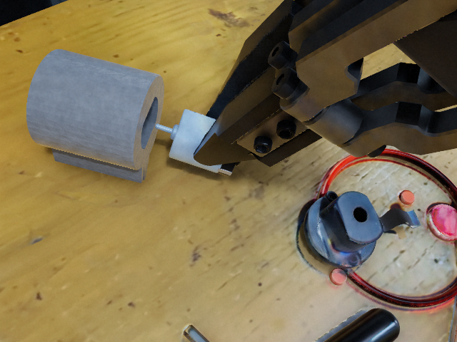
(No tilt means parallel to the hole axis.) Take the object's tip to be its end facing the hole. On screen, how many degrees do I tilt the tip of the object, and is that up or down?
4°, down

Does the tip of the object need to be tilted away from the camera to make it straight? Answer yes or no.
yes

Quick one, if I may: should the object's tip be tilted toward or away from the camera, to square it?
Away

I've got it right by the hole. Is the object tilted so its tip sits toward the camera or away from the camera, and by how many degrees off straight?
Tip toward the camera, 7°
